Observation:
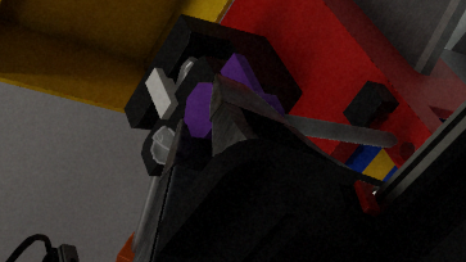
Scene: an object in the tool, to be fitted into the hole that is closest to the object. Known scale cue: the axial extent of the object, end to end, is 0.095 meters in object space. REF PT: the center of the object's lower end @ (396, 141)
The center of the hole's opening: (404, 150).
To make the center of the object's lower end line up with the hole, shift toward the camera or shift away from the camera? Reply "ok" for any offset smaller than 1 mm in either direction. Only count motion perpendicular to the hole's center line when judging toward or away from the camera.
Toward

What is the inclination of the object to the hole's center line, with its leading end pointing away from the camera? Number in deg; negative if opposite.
1

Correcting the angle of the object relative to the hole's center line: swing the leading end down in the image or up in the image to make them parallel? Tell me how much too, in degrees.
0°

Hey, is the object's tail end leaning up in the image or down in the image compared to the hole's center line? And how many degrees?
0°
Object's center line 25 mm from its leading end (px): (355, 134)
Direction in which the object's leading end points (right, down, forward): [0.71, 0.21, 0.68]
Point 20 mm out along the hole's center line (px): (371, 146)
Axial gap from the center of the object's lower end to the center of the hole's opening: 1.3 mm
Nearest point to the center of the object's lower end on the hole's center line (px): (402, 150)
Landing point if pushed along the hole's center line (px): (398, 141)
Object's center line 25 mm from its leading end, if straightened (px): (354, 135)
